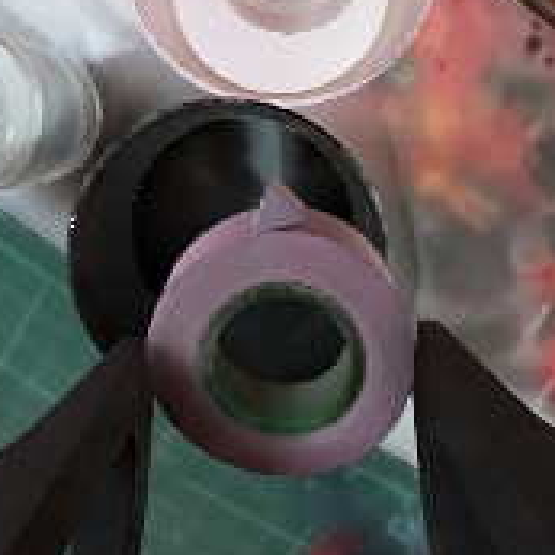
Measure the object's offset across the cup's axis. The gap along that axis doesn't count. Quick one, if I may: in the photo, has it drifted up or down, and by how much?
Down, 7.5 mm

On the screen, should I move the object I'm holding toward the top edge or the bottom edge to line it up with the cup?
top

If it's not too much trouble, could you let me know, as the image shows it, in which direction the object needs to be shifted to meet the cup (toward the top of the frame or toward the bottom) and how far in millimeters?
Toward the top of the frame, 7.5 mm

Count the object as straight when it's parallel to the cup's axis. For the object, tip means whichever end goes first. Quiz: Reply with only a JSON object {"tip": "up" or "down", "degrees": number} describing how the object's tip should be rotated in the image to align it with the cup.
{"tip": "down", "degrees": 4}

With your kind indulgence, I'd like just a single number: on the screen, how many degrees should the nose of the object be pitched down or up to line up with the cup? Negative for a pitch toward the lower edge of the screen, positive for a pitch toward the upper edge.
-4°

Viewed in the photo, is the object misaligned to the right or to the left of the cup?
Right

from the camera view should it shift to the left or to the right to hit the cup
to the left
